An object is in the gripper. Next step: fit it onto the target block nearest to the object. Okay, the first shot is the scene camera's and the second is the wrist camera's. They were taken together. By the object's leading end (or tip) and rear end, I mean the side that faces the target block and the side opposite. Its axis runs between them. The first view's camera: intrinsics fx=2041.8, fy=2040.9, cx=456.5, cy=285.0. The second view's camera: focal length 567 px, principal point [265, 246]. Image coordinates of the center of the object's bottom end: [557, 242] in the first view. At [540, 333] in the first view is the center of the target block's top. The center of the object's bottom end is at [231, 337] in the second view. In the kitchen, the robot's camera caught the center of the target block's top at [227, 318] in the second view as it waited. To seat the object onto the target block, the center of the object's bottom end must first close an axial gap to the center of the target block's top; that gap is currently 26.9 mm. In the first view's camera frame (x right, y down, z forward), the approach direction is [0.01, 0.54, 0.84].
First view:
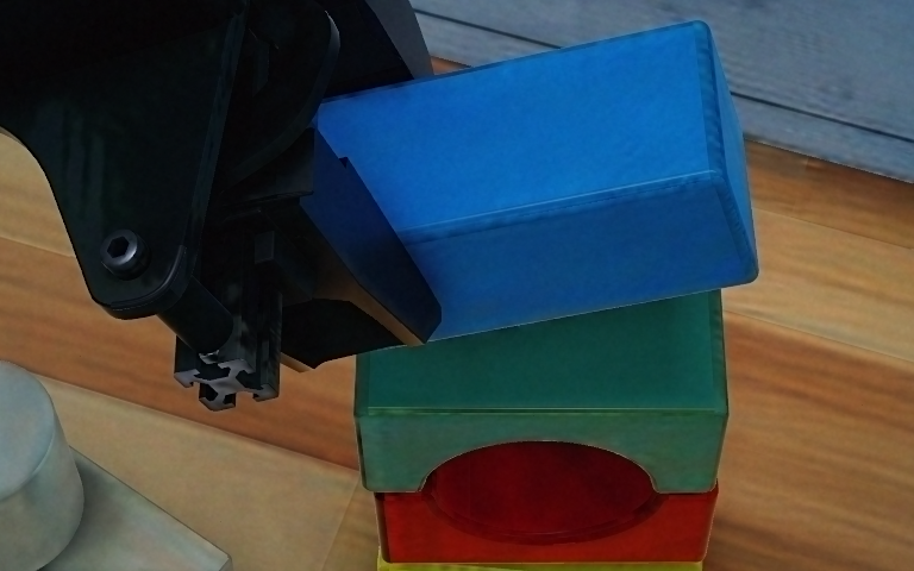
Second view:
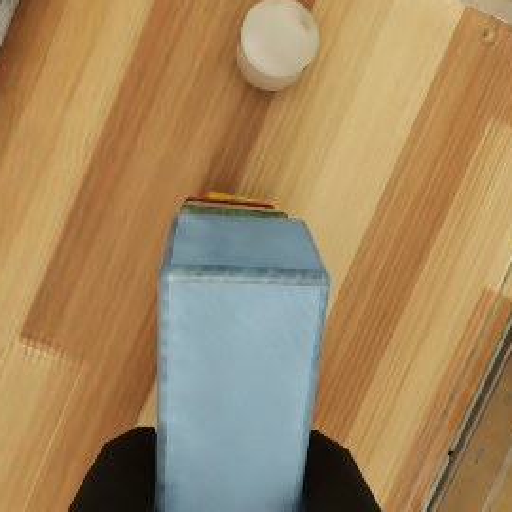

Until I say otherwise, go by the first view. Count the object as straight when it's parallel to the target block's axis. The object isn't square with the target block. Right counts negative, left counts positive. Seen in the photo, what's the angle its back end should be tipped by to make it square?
-16°

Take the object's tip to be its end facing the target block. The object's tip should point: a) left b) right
a

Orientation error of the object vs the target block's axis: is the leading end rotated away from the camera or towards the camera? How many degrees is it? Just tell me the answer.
1° away

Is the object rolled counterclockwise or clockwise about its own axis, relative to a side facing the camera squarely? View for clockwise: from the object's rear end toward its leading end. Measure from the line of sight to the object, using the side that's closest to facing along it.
clockwise

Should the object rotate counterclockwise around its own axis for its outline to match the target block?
no

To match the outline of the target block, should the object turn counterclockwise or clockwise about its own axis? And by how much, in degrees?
2° clockwise
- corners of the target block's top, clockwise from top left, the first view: [360, 256], [718, 257], [730, 414], [353, 413]
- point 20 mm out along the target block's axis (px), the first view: [543, 266]
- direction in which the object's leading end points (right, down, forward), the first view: [0.29, 0.51, 0.81]
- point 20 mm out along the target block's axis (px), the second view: [229, 337]
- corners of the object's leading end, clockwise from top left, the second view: [170, 210], [307, 217], [282, 441], [166, 440]
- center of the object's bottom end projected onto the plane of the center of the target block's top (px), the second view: [227, 311]
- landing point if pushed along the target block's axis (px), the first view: [552, 333]
